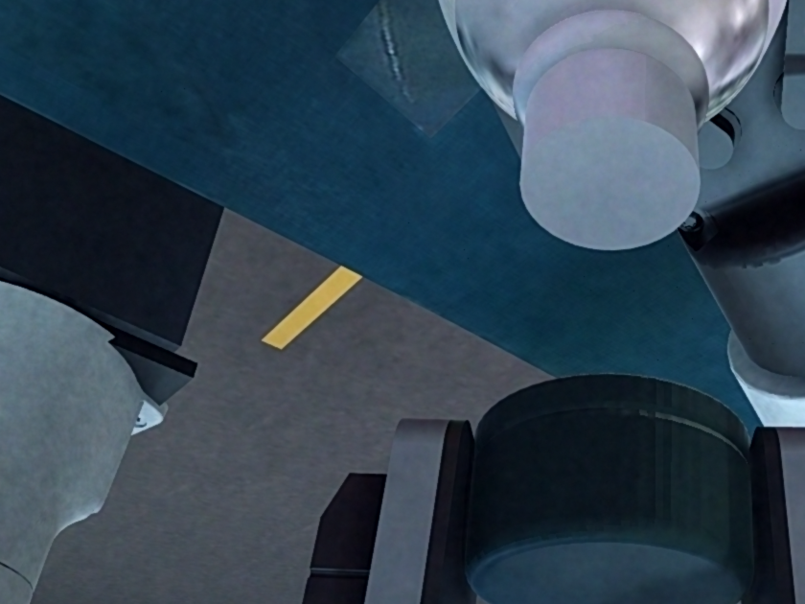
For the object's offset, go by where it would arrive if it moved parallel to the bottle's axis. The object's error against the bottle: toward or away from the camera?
Toward
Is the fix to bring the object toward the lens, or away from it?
Away from the lens, 6.7 mm.
